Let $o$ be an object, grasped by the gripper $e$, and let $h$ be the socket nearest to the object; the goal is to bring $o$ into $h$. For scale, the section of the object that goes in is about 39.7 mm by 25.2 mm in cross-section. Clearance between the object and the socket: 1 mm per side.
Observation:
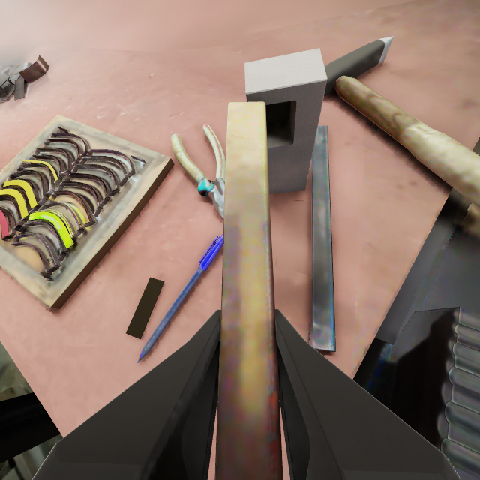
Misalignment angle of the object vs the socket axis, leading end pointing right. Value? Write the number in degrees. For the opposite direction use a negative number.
1.5
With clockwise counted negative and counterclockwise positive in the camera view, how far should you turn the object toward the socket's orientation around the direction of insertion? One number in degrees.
+8.1°
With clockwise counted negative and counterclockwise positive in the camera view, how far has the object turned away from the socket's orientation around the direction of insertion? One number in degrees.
-8.1°
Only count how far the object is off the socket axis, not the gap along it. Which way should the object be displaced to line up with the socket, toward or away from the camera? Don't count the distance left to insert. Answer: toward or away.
away
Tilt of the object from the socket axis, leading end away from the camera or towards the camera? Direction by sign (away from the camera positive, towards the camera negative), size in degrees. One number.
-1.2
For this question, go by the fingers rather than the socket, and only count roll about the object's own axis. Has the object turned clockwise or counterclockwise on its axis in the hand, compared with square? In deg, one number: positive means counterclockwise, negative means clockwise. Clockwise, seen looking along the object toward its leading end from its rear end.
-1.7
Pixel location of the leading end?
[246, 125]
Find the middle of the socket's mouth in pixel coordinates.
[277, 127]
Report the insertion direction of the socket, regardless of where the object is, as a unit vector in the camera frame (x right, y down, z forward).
[-0.02, -0.93, 0.37]
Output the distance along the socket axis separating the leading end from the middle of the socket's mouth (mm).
10.1 mm
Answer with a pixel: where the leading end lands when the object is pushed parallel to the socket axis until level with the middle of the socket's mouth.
[246, 115]
